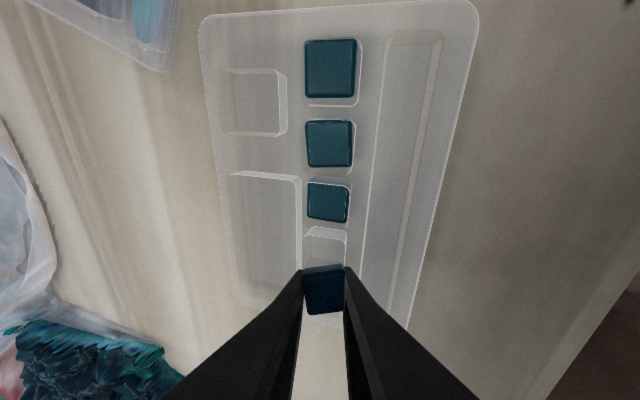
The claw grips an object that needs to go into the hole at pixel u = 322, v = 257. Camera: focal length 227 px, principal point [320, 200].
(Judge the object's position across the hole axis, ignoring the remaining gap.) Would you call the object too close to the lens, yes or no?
No

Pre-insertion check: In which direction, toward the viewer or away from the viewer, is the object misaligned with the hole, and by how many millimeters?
Away from the viewer, 8.3 mm

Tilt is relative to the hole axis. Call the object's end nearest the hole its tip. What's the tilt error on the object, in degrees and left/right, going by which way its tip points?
9° left

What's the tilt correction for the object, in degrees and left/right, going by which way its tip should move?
9° right

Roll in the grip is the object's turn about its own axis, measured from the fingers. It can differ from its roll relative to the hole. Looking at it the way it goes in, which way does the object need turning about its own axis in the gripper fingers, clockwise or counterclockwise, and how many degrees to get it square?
10° clockwise

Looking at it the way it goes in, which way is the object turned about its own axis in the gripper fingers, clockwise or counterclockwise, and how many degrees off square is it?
10° counterclockwise

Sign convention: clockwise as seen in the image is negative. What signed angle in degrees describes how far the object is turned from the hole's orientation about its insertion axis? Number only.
12

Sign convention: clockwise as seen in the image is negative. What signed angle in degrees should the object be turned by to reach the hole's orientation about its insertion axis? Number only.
-12

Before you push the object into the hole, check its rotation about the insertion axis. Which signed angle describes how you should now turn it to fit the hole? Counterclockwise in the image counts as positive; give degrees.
-12°

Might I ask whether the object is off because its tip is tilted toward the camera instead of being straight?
No

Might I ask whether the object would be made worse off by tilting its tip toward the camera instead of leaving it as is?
No

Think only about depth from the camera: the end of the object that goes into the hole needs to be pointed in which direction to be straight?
Toward the camera

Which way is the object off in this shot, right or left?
It's off to the right.

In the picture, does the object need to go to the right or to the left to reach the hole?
It needs to go to the left.
